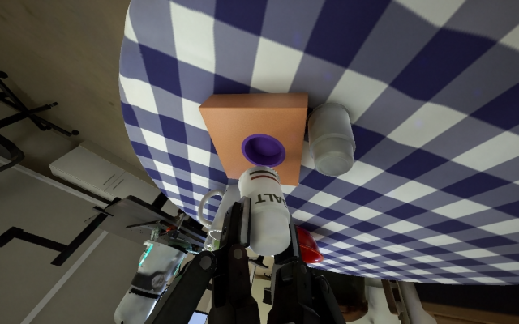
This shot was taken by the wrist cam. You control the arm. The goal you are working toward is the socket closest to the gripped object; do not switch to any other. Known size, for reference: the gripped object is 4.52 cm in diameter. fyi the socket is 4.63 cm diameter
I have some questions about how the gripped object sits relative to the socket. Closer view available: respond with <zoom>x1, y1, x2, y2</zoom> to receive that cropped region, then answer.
<zoom>150, 100, 340, 290</zoom>
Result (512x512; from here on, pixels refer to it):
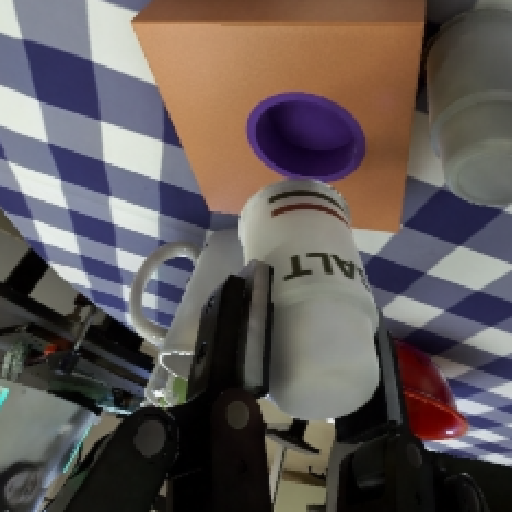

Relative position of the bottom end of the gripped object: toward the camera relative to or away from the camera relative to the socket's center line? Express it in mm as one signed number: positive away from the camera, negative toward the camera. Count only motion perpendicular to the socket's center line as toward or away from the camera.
8.7

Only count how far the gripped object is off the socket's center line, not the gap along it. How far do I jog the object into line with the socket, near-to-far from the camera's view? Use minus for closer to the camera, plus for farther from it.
-8.7 mm

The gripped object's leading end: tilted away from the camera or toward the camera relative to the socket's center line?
away

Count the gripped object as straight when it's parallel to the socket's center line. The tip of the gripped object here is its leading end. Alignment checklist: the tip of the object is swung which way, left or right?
left

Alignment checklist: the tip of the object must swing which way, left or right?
right
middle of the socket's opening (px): (304, 142)
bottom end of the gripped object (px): (294, 223)
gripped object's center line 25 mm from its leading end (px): (302, 267)
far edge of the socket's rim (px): (295, 174)
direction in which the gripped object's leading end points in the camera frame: [-0.12, -0.51, 0.85]
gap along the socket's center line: 37.8 mm
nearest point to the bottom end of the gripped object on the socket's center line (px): (284, 207)
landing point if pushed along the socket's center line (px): (313, 158)
